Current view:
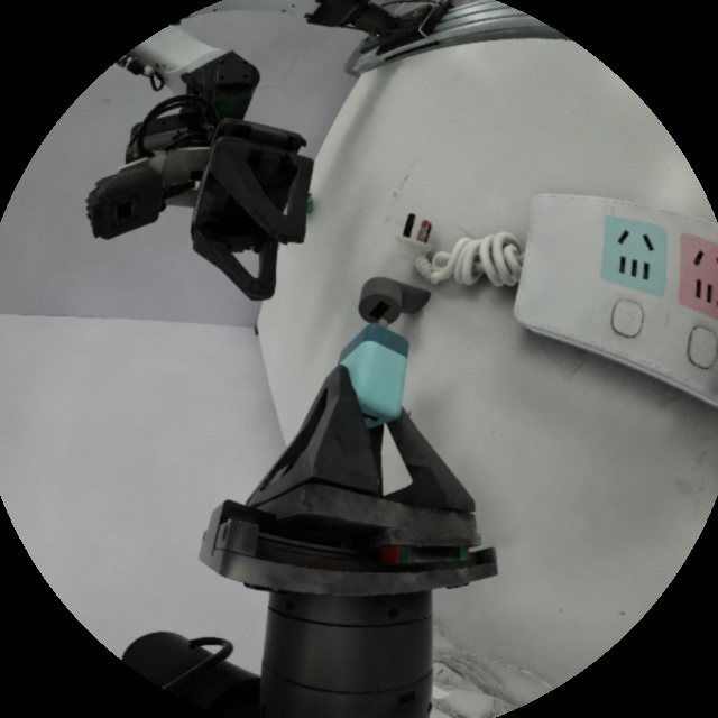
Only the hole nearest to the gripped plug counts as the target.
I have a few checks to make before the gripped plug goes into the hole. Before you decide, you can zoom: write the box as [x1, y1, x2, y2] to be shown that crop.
[290, 240, 450, 400]
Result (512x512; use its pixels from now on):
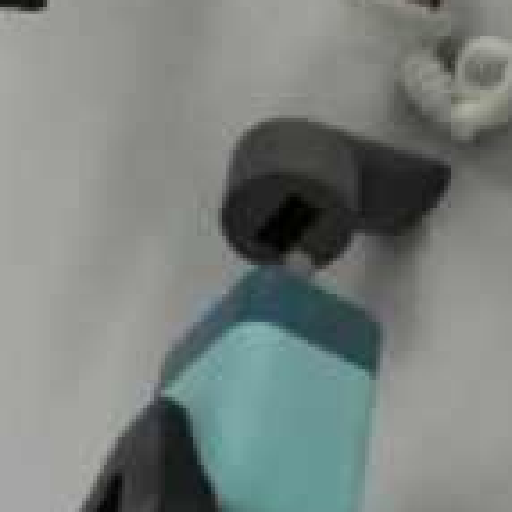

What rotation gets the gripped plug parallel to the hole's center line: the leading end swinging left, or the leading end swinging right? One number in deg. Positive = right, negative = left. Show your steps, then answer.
Leading end at (283, 271)
30 mm back along its center line: (255, 404)
If it were straight, that would be at (271, 395)
The difference has a component of 15.0 px left
At about 5.88 px/mm, that's 15.0 / 5.88 = 2.6 mm
Its rear end leans asin(2.6 / 30) = 5° that way, so its leading end points right
=> -5

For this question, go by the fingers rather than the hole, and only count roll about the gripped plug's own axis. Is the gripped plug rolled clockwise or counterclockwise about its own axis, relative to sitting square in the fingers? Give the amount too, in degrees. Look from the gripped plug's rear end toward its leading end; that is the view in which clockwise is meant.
5 degrees counterclockwise

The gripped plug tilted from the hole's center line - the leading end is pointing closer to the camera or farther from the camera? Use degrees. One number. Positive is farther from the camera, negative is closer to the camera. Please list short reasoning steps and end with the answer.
Leading end at (283, 271)
30 mm back along its center line: (255, 404)
If it were straight, that would be at (271, 395)
The difference has a component of 11.9 px farther from the camera
At about 3.56 px/mm, that's 11.9 / 3.56 = 3.3 mm
Its rear end leans asin(3.3 / 30) = 6° that way, so its leading end points closer to the camera
=> -6

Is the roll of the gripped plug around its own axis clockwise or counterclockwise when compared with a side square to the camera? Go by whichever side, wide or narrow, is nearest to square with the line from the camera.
Clockwise

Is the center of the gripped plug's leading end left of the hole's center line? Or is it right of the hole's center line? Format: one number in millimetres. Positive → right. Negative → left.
0.2

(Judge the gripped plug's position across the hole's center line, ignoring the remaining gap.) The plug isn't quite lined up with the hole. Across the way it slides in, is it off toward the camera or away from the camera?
toward

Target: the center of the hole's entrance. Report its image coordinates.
(287, 225)

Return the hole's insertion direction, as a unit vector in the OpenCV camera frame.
[0.12, -0.78, 0.62]

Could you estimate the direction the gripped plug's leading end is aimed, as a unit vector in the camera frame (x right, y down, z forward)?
[0.20, -0.83, 0.52]

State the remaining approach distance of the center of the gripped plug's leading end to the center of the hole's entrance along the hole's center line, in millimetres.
25.0 mm

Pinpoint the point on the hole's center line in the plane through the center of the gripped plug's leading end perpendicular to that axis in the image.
(279, 306)

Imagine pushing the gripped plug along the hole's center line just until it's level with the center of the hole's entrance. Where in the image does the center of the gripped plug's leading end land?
(291, 190)
